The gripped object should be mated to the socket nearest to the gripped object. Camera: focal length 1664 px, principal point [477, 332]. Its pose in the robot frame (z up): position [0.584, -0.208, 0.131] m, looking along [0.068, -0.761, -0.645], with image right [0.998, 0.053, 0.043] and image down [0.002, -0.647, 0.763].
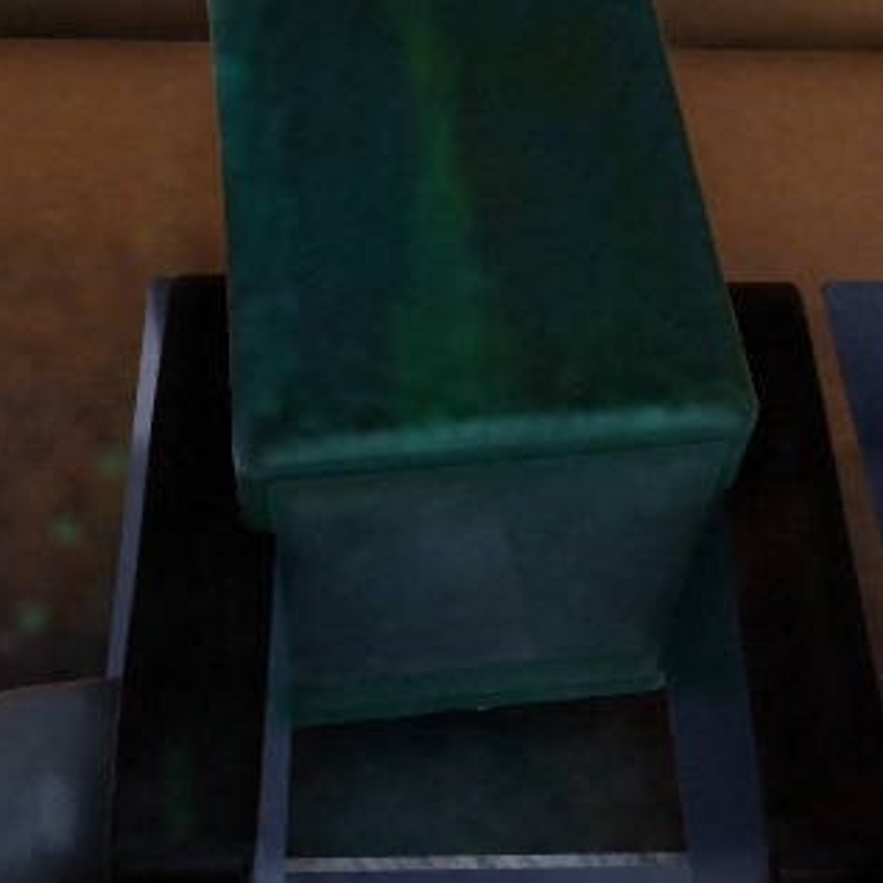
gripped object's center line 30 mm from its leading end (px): [449, 217]
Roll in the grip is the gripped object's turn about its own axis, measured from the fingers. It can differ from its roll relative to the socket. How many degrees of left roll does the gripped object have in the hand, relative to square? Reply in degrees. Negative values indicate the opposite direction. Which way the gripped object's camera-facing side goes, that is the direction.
-5
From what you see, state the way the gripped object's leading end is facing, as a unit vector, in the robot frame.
[0.02, -1.00, -0.10]
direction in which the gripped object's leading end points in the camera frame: [-0.04, 0.57, 0.82]
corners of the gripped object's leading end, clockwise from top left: [246, 265], [575, 240], [668, 696], [275, 738]
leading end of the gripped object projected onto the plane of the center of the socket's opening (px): [436, 503]
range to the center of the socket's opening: 13.4 cm
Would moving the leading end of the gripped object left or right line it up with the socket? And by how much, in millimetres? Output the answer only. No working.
left, 10.1 mm
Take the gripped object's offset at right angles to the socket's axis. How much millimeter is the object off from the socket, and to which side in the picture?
10.1 mm to the right
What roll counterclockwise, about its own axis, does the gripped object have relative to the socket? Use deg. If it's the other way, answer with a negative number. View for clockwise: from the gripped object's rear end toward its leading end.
5
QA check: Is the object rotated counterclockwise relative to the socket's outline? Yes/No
Yes
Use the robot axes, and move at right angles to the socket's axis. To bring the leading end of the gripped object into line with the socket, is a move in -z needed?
yes
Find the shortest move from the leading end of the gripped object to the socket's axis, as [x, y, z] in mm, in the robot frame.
[-10.1, 0.0, -3.1]
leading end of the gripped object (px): [439, 463]
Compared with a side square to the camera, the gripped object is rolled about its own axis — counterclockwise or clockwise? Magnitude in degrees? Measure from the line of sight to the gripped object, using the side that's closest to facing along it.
counterclockwise, 9 deg
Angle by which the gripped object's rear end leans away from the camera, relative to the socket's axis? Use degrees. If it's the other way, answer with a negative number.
-5
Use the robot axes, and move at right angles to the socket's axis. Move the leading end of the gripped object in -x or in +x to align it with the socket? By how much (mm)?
-x, 10.1 mm
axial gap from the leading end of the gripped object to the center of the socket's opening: 5.5 mm
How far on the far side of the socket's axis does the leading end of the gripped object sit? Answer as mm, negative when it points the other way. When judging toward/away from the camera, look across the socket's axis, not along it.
-3.0
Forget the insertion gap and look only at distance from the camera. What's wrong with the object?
Too close to the camera.
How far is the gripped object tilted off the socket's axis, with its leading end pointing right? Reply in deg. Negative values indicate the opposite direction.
1
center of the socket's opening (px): [309, 472]
